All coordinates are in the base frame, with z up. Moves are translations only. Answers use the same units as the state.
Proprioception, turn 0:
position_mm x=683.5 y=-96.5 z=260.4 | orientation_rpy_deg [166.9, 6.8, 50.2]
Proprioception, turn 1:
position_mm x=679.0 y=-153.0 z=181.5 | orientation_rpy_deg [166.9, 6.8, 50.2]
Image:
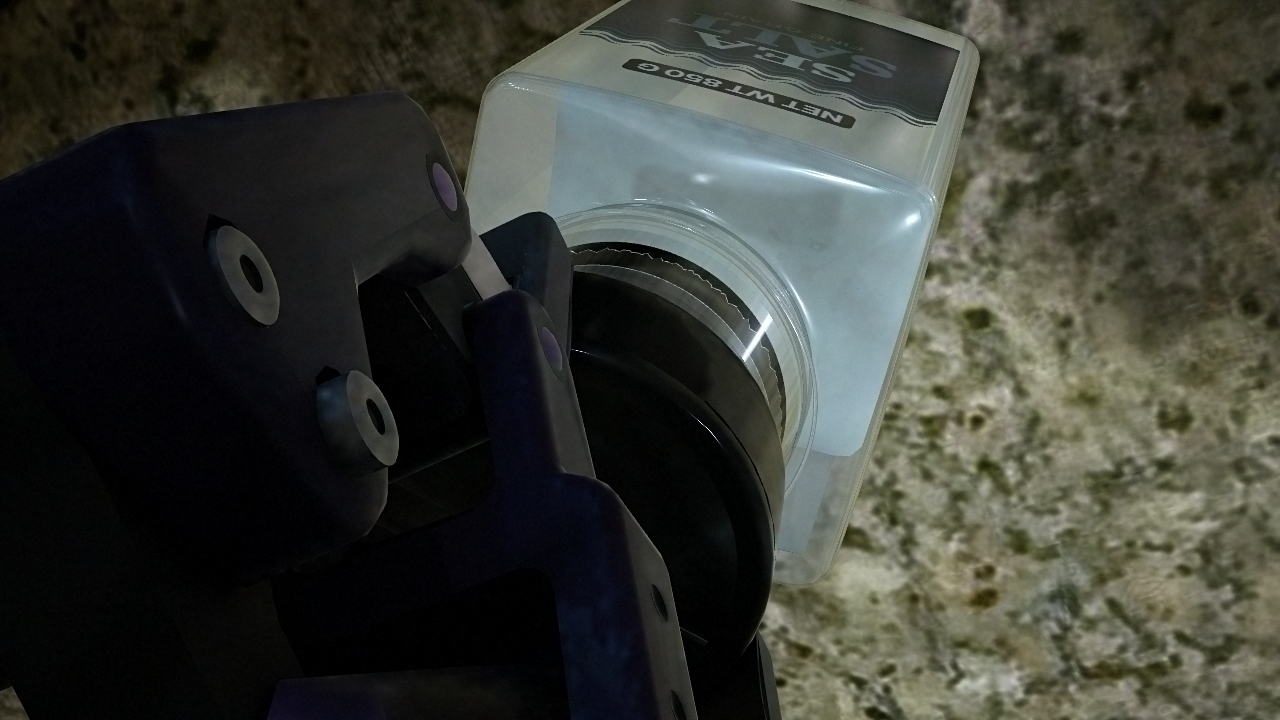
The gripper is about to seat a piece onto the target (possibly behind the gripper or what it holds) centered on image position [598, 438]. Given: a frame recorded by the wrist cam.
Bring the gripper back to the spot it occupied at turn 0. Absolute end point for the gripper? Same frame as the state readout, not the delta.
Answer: x=683.5 y=-96.5 z=260.4
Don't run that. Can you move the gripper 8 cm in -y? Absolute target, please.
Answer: x=679.0 y=-233.0 z=181.5
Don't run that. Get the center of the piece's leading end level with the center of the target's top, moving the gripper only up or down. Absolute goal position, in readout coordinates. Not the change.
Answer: x=679.0 y=-153.0 z=164.0
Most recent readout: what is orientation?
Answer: [166.9, 6.8, 50.2]
